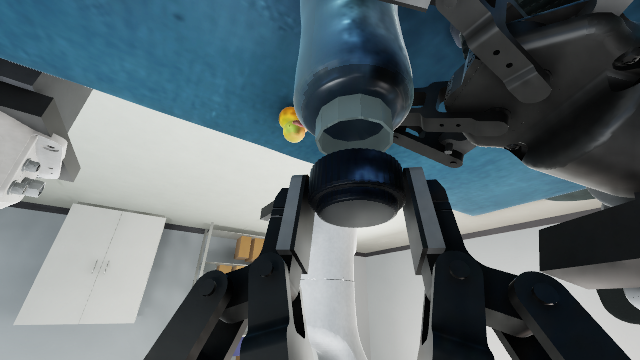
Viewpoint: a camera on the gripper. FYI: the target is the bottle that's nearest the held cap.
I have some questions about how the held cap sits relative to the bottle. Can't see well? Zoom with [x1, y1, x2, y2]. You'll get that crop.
[260, 100, 420, 260]
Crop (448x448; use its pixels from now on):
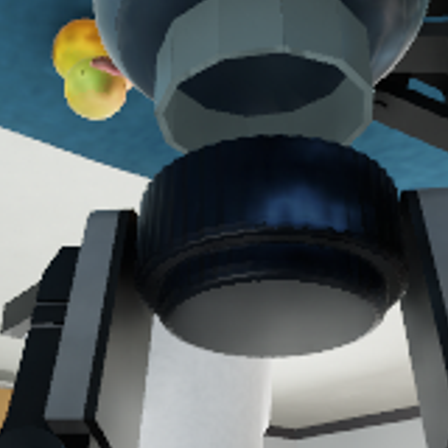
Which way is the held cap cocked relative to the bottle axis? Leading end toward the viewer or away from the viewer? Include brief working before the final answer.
If it were straight, the held cap would be seen about 63° from end-on
It's seen about 59° from end-on
Its tail end leans 63 - 59 = 4° toward the viewer, so its leading end points away from the viewer
=> away
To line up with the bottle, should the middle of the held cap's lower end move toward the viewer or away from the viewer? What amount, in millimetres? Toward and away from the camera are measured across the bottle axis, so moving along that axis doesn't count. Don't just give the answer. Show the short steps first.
Leading end at x=265, y=209, bottle at x=262, y=119
Gap along the axis ≈ 13.4 mm
Pushed straight on, it lands at x=262, y=140
Its miss has a component of 21.2 px away from the viewer
Scale that way ≈ 3.31 px/mm
Offset = 21.2 / 3.31 = 6.4 mm
=> toward, 6.4 mm
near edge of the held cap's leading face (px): x=262, y=131
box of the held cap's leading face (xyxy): [139, 131, 397, 265]
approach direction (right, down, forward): [0.03, -0.90, 0.44]
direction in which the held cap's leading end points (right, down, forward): [0.04, -0.87, 0.50]
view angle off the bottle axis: 55°
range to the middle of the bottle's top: 11.6 cm
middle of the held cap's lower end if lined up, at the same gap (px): x=265, y=190
